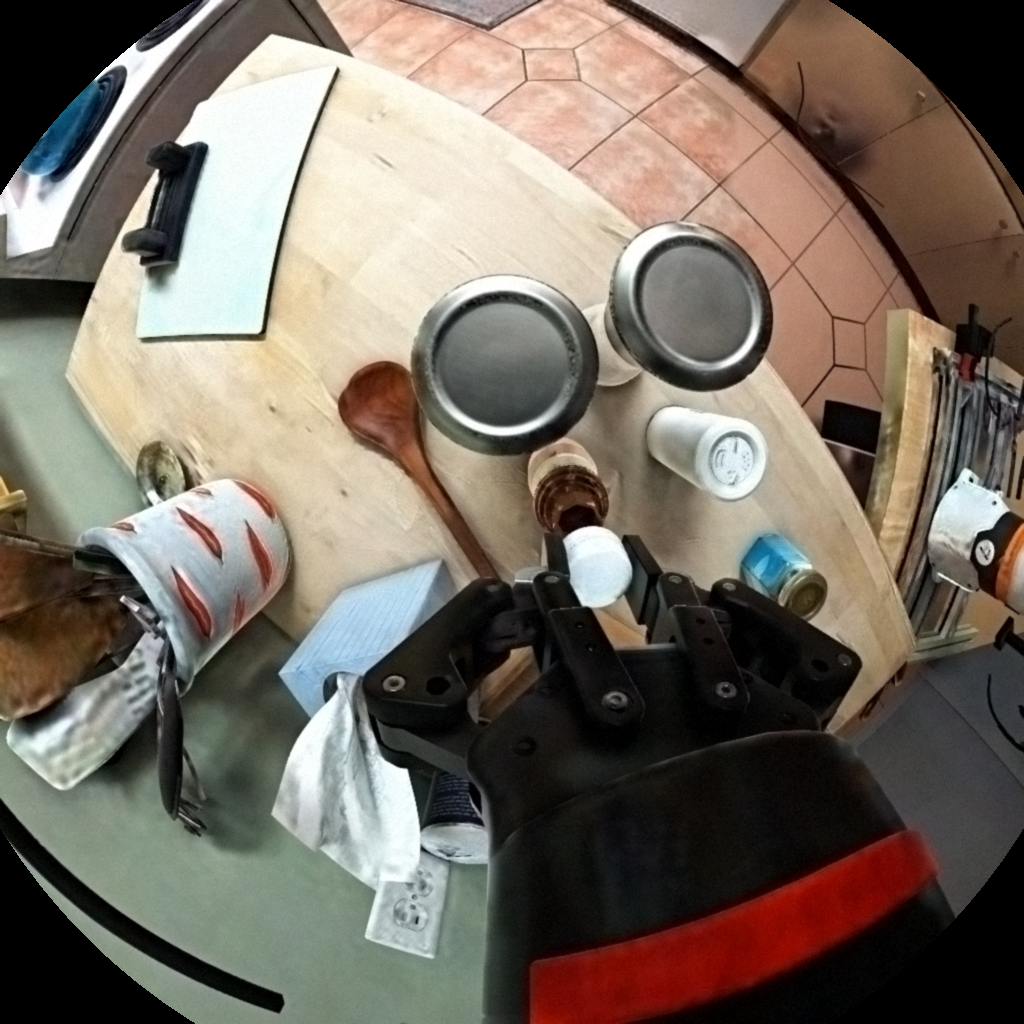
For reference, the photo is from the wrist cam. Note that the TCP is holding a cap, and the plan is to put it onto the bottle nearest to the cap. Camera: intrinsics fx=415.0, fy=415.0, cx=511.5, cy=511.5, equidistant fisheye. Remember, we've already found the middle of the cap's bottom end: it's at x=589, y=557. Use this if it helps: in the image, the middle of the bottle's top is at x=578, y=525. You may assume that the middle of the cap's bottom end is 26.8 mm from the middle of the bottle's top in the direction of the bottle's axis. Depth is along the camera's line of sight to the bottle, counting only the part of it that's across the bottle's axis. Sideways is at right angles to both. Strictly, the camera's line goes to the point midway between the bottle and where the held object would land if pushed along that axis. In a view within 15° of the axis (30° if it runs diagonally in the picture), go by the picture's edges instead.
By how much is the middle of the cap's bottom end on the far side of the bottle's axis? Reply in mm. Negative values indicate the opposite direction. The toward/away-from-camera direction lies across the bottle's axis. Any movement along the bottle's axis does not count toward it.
+5

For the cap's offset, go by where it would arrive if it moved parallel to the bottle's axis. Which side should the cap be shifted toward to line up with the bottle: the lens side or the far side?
the lens side

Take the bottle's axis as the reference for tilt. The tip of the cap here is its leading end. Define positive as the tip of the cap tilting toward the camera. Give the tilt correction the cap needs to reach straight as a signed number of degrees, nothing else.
-5

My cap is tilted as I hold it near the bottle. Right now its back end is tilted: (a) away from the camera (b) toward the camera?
a

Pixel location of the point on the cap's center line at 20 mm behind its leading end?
x=598, y=581

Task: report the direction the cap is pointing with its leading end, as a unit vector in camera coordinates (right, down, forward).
[0.00, -0.37, 0.93]

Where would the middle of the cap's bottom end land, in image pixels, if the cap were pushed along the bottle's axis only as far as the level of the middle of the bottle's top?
x=582, y=534

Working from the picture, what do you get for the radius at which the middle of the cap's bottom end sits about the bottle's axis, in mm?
5 mm
